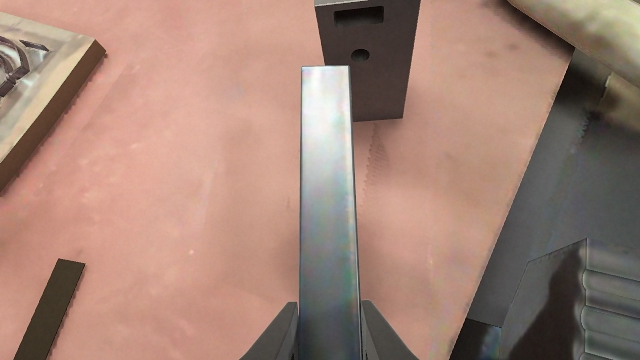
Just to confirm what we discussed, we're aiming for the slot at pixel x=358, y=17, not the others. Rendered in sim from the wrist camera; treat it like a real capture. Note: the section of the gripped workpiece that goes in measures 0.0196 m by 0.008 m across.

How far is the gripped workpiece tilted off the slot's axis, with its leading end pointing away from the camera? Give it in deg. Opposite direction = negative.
-4
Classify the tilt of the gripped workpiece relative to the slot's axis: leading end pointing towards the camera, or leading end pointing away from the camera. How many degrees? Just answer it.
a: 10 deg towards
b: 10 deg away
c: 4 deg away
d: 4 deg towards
d
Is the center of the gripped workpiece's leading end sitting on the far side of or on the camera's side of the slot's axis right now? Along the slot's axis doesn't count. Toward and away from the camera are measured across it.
Far side
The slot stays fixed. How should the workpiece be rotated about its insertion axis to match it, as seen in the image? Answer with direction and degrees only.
counterclockwise 7 degrees
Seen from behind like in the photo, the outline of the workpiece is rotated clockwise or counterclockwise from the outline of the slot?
clockwise
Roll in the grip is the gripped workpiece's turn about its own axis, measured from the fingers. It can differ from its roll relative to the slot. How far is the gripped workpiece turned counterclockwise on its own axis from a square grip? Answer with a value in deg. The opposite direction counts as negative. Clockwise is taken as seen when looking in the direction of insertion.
-2
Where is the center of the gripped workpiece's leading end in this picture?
(325, 70)
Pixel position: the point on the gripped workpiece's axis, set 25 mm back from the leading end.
(326, 125)
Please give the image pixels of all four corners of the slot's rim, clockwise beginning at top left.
(333, 11), (384, 5), (383, 23), (335, 28)
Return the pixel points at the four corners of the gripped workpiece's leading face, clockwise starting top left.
(300, 64), (350, 63), (349, 75), (301, 76)
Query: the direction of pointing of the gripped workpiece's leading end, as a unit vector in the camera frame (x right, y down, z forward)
[-0.01, -0.95, 0.32]
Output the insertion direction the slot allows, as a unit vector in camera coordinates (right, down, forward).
[-0.01, -0.92, 0.38]
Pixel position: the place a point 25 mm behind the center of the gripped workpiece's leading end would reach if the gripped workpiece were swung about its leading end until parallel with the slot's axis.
(326, 123)
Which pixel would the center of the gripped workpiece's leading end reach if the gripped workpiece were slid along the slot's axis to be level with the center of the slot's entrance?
(324, 26)
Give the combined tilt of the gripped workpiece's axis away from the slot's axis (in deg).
4
